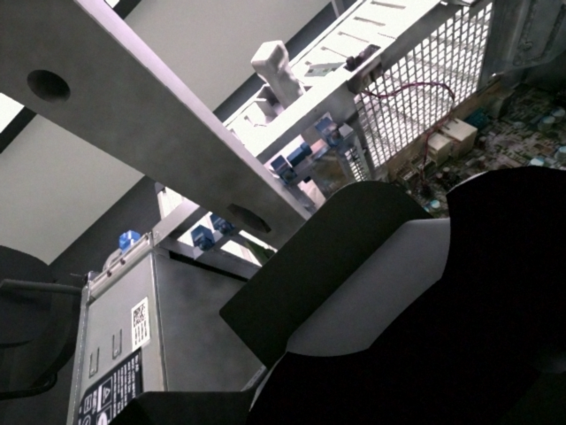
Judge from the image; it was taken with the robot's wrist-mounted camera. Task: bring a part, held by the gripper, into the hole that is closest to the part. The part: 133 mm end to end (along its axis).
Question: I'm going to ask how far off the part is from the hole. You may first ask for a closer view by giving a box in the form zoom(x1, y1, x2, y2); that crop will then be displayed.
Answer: zoom(180, 170, 280, 270)
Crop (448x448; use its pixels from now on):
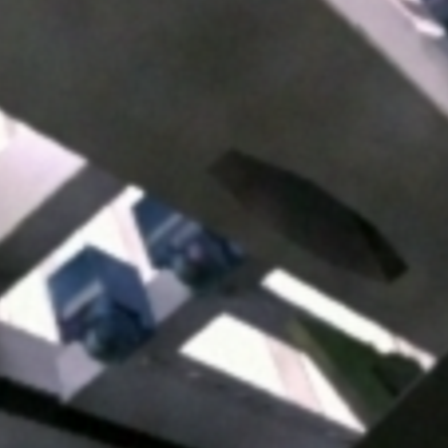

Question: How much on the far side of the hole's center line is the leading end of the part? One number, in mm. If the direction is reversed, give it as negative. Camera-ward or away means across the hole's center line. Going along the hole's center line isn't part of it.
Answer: 9.6

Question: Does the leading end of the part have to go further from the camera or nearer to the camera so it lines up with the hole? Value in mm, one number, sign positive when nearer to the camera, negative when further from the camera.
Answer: 9.6

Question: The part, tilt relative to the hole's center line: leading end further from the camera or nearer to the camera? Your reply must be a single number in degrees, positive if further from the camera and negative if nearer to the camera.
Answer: -8

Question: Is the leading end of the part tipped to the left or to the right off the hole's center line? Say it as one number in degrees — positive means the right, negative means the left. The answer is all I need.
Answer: -13

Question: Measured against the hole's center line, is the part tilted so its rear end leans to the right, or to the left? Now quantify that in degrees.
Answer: Right, 13 degrees
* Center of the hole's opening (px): (319, 223)
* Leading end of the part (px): (357, 344)
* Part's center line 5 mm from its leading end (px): (383, 376)
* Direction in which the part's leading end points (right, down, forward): [-0.62, -0.63, 0.46]
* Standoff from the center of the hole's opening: 10.0 mm
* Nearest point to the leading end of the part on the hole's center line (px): (352, 290)
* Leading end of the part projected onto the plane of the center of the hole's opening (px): (326, 279)
